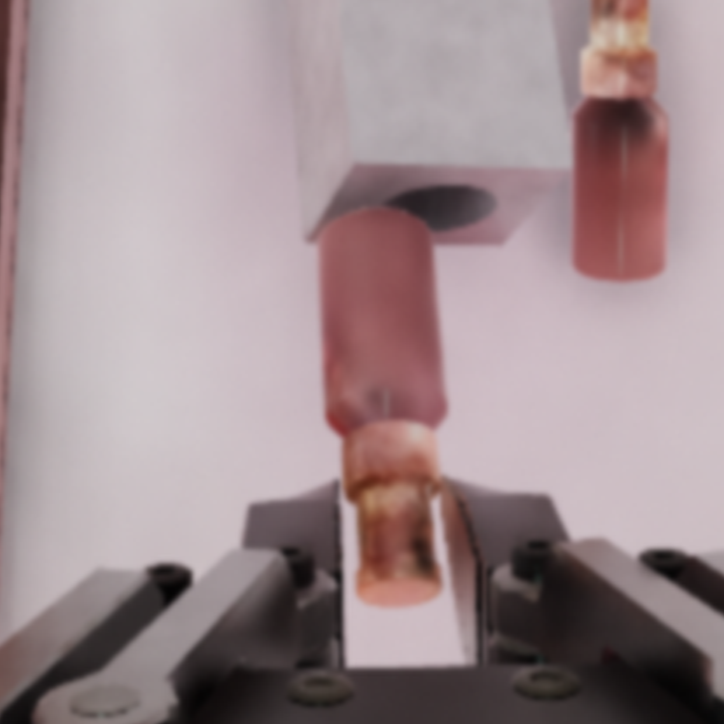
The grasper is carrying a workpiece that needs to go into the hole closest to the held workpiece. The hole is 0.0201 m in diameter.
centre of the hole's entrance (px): (437, 209)
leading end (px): (374, 233)
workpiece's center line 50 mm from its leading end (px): (395, 530)
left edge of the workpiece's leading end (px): (316, 239)
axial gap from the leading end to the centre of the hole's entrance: 4.3 mm
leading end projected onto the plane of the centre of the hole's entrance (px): (371, 209)
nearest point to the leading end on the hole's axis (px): (439, 233)

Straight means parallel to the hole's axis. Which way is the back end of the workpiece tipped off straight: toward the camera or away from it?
The back end is tipped toward the camera.

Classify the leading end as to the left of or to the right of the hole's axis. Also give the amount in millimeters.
left, 10.6 mm

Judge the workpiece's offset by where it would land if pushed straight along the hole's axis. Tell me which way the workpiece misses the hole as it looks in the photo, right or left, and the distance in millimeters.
Left, 10.6 millimeters

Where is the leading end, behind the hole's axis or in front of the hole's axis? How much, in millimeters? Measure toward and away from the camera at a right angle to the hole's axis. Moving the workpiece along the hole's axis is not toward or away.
in front, 2.9 mm

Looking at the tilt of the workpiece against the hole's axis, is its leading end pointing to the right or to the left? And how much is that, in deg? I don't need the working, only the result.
right, 1 degree
